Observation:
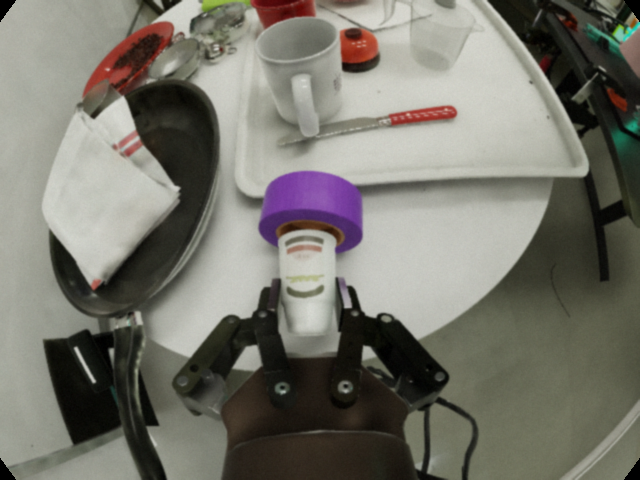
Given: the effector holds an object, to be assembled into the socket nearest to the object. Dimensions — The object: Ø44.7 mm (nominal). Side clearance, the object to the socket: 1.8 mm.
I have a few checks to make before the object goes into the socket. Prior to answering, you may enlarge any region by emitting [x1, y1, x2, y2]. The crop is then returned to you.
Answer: [220, 190, 380, 350]
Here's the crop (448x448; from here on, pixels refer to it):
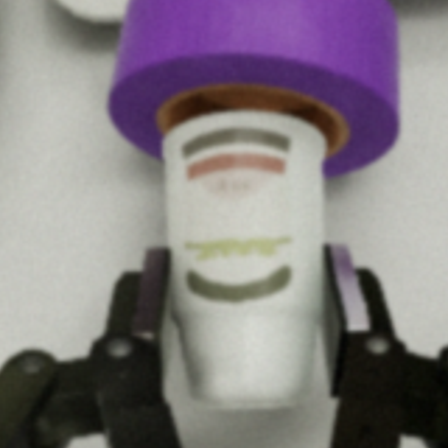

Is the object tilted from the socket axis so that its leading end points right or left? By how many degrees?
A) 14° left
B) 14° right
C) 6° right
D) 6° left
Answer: D

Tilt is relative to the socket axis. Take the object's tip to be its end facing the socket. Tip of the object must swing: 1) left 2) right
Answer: 2

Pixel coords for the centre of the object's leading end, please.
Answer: (243, 144)

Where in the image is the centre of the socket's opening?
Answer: (252, 130)

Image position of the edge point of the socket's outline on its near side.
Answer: (256, 89)

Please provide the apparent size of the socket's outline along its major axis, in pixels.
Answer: 175 px

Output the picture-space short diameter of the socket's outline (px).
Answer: 74 px

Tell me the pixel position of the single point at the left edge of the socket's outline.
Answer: (165, 122)

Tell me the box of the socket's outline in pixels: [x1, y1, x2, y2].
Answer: [165, 88, 340, 164]

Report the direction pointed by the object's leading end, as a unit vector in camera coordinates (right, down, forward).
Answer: [-0.04, -0.92, 0.40]

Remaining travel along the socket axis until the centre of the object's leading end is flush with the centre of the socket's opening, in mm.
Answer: 4.1 mm

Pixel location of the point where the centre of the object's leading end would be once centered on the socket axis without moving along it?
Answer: (251, 143)

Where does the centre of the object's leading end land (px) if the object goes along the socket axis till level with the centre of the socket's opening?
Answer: (245, 131)
